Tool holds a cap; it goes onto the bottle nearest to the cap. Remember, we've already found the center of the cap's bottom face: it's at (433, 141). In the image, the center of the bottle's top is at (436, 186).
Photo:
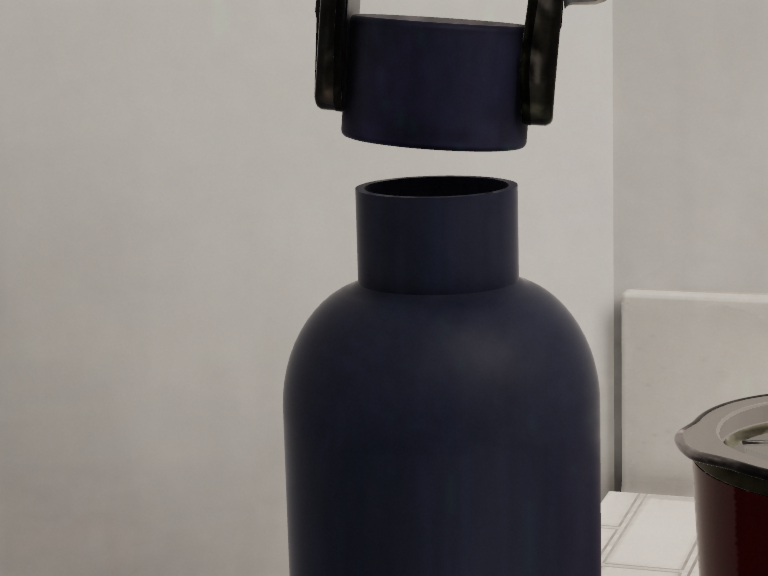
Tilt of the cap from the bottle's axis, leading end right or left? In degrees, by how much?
5.3° left
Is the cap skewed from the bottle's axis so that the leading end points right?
No
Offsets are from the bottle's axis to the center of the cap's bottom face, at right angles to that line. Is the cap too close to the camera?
No.
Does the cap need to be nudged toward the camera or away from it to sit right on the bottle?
Toward it
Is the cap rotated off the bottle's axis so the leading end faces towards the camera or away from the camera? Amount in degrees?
0.9° towards
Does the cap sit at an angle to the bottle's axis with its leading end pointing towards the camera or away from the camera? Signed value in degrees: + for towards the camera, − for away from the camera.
+0.9
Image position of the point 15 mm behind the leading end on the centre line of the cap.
(438, 75)
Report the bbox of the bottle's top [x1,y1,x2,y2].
[354, 175, 518, 197]
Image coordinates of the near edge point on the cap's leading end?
(433, 150)
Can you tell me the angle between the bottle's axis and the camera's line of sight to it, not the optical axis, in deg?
82.3
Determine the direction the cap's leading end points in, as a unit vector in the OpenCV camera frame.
[-0.06, 0.98, 0.17]
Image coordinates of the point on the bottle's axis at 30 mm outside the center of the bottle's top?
(433, 51)
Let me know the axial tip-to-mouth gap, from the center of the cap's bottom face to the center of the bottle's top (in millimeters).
9.0
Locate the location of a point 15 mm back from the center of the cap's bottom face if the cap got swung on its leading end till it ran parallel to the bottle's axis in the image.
(431, 75)
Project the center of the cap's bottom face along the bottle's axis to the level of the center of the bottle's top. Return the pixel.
(434, 180)
